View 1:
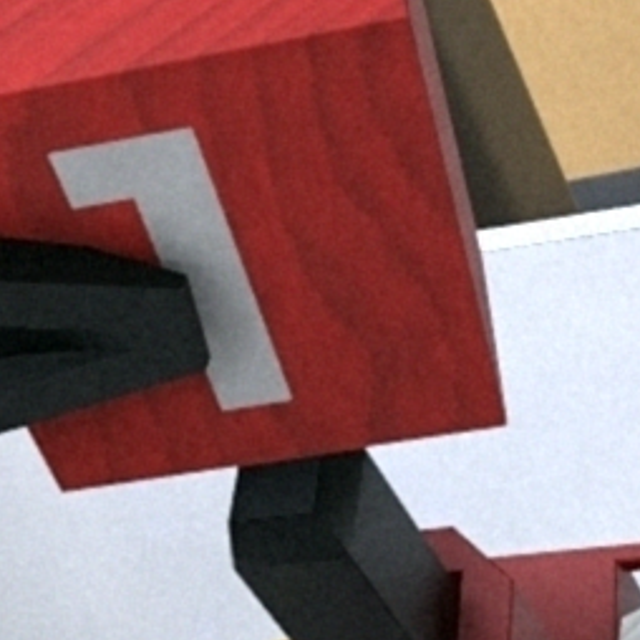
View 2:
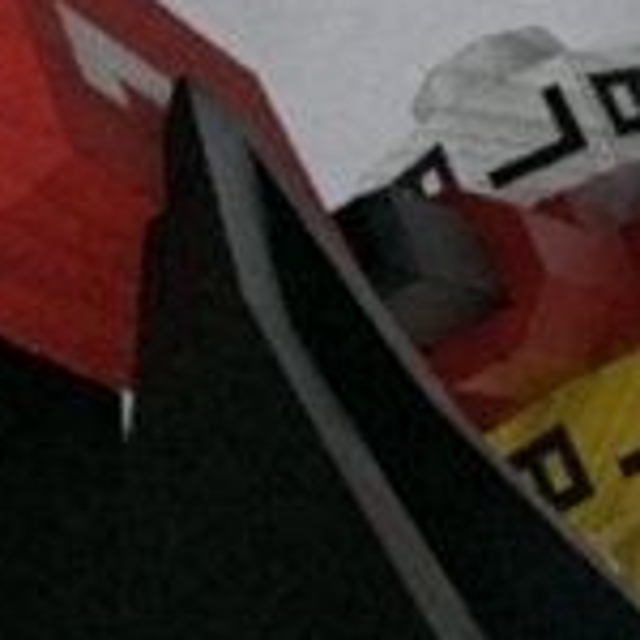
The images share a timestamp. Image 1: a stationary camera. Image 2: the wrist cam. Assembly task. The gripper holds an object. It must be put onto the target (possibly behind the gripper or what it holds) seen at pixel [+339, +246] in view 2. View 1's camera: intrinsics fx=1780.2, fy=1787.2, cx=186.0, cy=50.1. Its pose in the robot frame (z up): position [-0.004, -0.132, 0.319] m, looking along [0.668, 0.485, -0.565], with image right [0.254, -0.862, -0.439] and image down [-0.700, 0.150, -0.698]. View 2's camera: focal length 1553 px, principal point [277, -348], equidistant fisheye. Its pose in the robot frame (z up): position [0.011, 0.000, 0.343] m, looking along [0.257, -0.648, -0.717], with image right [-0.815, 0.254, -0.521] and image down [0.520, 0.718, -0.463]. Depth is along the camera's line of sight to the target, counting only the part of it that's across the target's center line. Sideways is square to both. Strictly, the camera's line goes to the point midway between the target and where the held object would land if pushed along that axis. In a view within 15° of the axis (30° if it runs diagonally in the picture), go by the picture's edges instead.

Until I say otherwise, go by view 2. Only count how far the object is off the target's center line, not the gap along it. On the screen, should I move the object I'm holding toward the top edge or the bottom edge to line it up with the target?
top
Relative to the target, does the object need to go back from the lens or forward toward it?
Forward toward the lens, 6 mm.
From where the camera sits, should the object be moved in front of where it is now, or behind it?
in front
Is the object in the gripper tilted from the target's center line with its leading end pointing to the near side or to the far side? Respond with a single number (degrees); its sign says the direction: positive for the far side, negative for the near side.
-7.3
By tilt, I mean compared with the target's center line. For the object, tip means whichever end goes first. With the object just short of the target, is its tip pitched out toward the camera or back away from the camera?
Out toward the camera
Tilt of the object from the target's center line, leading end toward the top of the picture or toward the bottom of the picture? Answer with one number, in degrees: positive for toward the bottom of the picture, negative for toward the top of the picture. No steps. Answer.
9.0
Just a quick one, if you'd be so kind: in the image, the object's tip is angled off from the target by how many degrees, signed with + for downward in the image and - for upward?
+9.0°
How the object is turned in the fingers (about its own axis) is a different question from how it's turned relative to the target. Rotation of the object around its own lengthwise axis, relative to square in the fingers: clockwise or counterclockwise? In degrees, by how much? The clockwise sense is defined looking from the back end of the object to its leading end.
counterclockwise, 13.4°
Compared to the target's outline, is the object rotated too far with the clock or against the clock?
against
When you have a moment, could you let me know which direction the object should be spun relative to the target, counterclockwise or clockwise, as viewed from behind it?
Clockwise
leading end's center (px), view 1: [276, 374]
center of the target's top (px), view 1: [277, 477]
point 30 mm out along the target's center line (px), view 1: [126, 269]
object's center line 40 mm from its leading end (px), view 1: [159, 60]
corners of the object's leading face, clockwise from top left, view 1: [72, 326], [482, 258], [508, 428], [60, 495]
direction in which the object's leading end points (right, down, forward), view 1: [0.26, 0.72, 0.65]
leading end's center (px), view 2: [254, 250]
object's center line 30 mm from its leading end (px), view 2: [69, 138]
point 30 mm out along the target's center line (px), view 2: [179, 193]
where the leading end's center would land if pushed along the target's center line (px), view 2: [286, 260]
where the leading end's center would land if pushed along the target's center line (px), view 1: [304, 415]
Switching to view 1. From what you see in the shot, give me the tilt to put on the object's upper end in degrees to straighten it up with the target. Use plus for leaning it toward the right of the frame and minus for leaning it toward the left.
-8.7°
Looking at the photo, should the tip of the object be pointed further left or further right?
It should be pointed further right.
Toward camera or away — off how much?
4 mm away from the camera.
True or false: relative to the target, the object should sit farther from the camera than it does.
False
